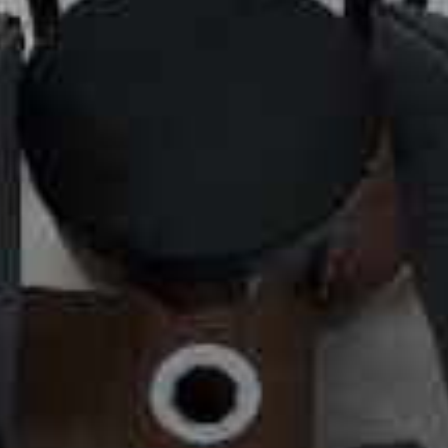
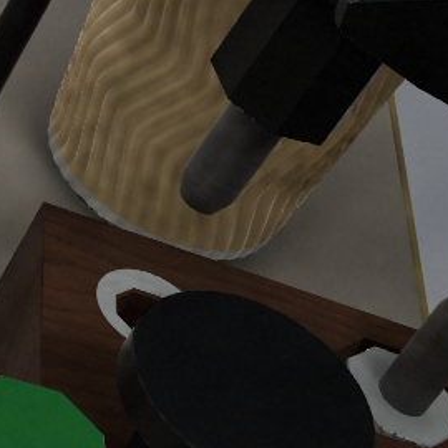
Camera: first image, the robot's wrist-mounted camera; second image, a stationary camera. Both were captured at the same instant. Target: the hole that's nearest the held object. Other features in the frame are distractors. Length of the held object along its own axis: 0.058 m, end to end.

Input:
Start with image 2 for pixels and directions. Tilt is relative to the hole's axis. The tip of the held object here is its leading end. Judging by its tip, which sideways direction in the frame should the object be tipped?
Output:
Right
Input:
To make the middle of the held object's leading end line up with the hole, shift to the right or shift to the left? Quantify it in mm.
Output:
Right, 2.9 mm
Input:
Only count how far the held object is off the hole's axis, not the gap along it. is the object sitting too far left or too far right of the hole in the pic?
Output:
too far left
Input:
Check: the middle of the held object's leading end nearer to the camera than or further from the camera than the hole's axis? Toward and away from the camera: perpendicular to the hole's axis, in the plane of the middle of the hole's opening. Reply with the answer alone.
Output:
Nearer
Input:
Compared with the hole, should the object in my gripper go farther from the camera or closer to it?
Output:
It should go farther from the camera.
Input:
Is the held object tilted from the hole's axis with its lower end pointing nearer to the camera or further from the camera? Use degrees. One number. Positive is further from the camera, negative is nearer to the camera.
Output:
-3
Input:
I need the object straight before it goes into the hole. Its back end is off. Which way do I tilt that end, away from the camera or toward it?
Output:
Toward the camera.
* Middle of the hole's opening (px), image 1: (205, 392)
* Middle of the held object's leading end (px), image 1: (193, 305)
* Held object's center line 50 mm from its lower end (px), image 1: (198, 133)
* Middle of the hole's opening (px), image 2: (150, 311)
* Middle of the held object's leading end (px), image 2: (198, 199)
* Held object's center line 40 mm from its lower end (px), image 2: (327, 20)
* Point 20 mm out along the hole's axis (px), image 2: (201, 228)
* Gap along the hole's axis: 27.3 mm
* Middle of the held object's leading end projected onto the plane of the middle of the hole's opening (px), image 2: (128, 314)
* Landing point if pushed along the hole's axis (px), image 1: (193, 371)
